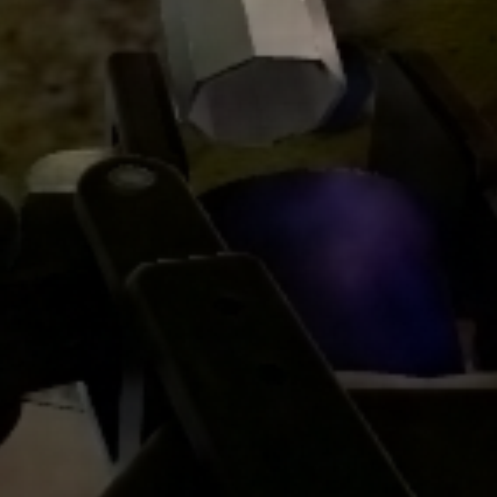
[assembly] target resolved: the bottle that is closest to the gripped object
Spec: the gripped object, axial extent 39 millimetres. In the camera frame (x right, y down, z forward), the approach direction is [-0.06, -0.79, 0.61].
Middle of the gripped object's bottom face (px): (294, 233)
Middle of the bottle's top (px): (262, 103)
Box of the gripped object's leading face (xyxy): [159, 166, 433, 289]
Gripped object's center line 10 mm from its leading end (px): (304, 305)
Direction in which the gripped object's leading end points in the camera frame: [0.01, -0.81, 0.59]
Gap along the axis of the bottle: 20.8 mm
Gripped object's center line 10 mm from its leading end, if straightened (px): (310, 304)
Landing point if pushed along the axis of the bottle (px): (265, 103)
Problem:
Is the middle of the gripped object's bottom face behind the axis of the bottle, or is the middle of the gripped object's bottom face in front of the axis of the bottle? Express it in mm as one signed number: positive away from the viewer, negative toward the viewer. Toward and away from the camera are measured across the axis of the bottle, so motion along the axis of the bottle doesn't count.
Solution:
0.1
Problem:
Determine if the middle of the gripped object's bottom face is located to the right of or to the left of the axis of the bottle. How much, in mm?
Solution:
Right, 0.4 mm
